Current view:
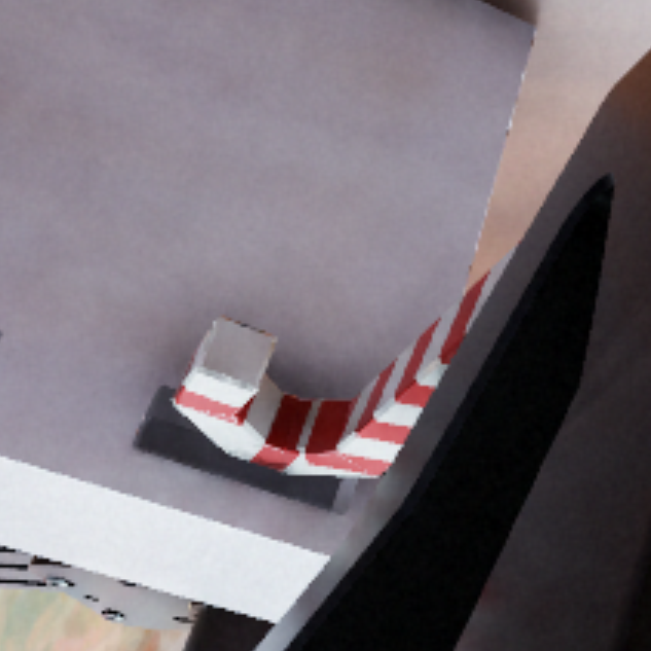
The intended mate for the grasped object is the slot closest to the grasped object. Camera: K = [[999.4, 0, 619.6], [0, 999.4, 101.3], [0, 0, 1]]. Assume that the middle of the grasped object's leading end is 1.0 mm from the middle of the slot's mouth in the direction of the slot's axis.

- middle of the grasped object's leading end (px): (266, 438)
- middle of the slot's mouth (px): (253, 450)
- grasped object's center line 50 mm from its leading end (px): (438, 258)
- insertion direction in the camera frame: [-0.48, 0.56, 0.67]
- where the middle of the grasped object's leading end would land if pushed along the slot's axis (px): (264, 440)
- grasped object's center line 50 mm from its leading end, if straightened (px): (409, 242)
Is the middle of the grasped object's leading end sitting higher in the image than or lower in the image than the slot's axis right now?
higher
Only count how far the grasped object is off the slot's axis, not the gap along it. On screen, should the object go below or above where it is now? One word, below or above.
below
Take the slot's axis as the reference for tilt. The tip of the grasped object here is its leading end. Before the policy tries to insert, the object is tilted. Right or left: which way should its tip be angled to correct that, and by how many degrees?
Right, 3 degrees
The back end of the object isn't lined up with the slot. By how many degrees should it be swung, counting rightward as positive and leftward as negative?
-3°
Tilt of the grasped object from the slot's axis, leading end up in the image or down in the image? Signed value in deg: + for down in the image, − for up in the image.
-1
